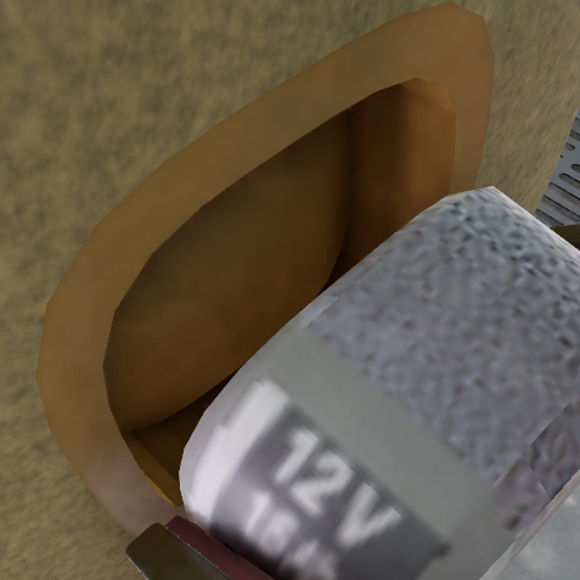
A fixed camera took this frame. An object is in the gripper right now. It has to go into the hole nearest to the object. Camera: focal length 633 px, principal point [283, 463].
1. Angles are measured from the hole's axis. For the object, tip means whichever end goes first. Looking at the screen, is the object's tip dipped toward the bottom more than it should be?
No

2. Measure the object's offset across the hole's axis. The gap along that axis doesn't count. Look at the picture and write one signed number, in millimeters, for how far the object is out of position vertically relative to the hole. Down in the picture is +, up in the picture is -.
+3 mm

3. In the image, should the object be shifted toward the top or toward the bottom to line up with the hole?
Toward the top

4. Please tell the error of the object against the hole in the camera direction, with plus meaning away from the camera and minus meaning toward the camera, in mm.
+3 mm

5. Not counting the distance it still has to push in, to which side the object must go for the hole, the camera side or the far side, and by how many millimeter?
To the camera side, 3 mm.

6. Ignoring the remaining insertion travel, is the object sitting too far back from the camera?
Yes.

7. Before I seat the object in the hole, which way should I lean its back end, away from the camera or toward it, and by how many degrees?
Toward the camera, by 11 degrees.

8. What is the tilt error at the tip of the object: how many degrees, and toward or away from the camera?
11° toward the camera

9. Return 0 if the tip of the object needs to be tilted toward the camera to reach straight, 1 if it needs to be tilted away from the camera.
1
